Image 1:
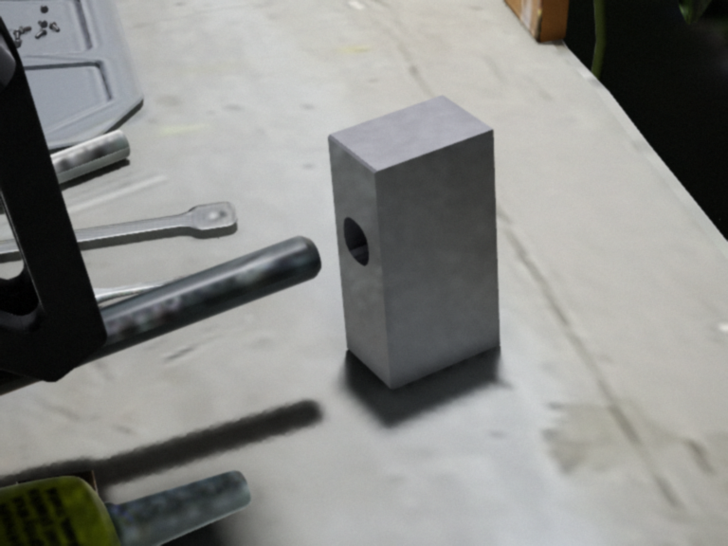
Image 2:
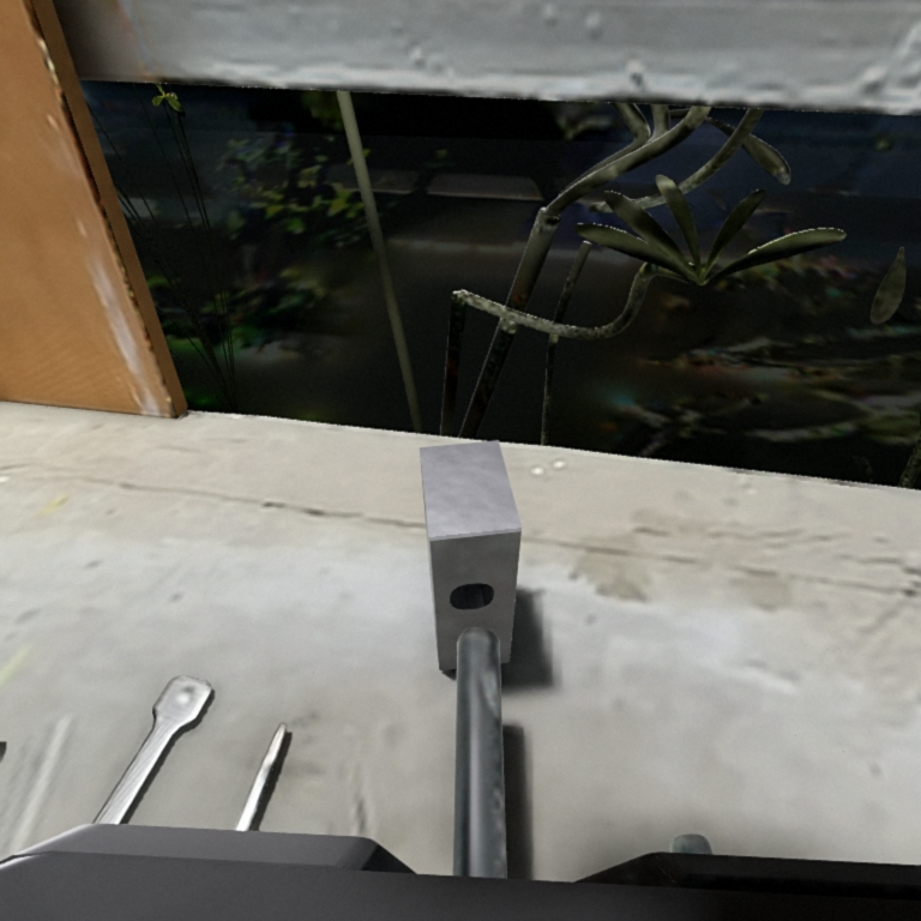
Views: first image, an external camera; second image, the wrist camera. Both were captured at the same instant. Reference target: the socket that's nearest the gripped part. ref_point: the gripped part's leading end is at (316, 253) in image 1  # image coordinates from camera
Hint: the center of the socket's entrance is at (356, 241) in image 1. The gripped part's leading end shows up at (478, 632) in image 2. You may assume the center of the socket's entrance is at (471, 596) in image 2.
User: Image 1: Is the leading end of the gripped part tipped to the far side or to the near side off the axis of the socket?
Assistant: near side
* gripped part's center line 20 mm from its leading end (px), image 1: (225, 286)
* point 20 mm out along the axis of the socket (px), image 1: (271, 273)
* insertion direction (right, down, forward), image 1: [0.86, -0.33, 0.40]
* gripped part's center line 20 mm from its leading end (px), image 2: (478, 733)
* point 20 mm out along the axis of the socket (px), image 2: (485, 681)
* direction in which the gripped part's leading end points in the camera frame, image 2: [0.02, -0.74, 0.67]
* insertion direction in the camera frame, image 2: [-0.12, -0.67, 0.73]
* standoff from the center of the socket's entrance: 9.5 mm
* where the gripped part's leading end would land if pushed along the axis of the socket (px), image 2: (472, 594)
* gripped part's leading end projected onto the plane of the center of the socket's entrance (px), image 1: (355, 238)
